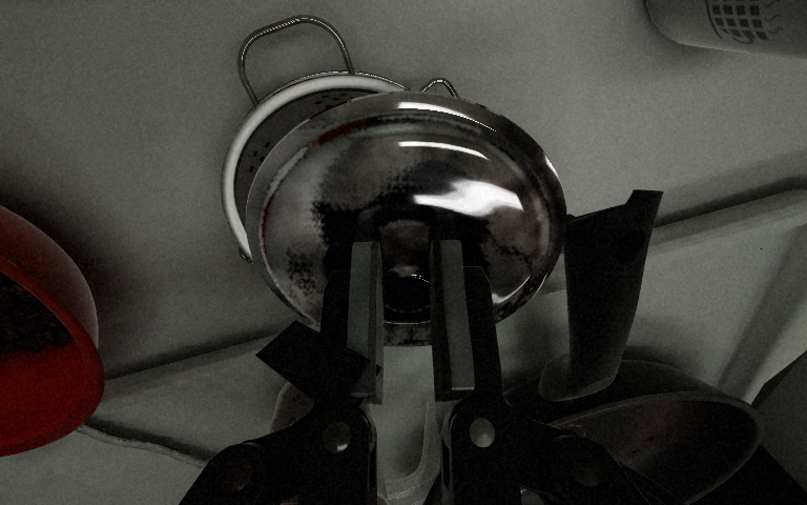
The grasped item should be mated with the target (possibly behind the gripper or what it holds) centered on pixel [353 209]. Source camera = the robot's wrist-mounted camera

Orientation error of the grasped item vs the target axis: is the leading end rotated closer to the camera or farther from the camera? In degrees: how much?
5° closer
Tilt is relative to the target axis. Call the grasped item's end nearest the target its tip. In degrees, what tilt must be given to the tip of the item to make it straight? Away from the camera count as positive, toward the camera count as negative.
+5°
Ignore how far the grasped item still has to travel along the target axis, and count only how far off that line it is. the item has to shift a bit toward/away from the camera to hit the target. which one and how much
away, 3.4 mm
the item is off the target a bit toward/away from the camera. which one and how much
toward, 3.4 mm
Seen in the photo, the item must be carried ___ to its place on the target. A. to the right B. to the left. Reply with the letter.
B
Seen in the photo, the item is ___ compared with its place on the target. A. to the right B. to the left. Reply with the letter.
A
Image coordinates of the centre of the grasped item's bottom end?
(406,252)
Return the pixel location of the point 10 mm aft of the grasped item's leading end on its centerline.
(407,274)
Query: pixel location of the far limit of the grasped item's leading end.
(417,343)
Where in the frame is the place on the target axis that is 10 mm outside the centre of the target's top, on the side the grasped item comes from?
(354,221)
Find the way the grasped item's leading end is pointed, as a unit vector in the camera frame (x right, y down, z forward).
[-0.01, -0.65, 0.76]
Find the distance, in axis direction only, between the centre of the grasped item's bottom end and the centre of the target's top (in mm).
40.6
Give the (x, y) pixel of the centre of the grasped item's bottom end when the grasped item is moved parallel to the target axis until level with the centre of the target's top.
(391,195)
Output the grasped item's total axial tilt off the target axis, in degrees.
10
